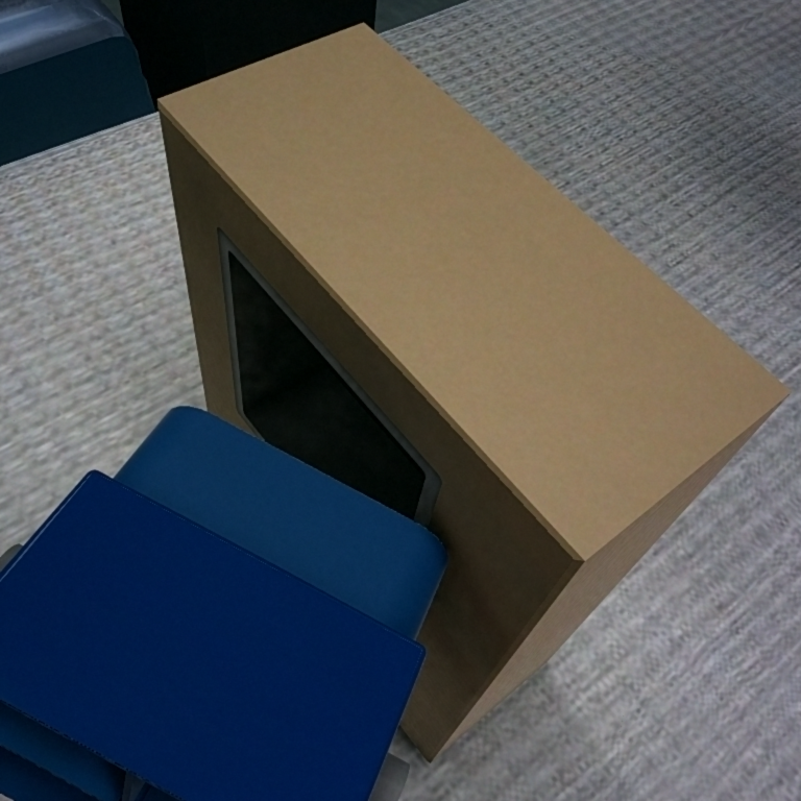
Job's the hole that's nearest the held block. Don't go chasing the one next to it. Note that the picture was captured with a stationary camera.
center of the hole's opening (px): (315, 437)
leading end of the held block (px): (285, 543)
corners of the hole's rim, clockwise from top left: (227, 247), (426, 473), (391, 599), (243, 413)
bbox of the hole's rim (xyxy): [227, 247, 426, 599]
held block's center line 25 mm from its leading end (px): (223, 645)
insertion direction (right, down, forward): [0.77, -0.48, 0.41]
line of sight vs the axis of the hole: 72.0 degrees
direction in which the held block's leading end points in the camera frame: [0.37, -0.65, 0.66]
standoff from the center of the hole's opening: 19.2 mm
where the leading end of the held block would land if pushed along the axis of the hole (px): (358, 494)
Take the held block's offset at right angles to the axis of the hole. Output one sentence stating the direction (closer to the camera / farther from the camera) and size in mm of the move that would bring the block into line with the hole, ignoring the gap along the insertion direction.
Move it 3.7 mm farther from the camera.
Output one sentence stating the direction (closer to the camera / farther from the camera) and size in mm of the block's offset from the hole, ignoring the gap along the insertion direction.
The block is 3.7 mm closer to the camera.
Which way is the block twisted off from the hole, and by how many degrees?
Clockwise, 5.4°
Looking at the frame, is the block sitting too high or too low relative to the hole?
Too low
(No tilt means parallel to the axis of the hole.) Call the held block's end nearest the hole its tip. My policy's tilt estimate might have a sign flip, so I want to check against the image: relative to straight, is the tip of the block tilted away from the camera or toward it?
The tip is tilted away from the camera.
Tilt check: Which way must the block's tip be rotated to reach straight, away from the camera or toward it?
The tip must be rotated 20.1° toward the camera.
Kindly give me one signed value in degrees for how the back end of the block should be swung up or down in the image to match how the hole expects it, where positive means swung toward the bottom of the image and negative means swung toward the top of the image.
-21.5°
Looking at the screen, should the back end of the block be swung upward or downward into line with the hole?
upward
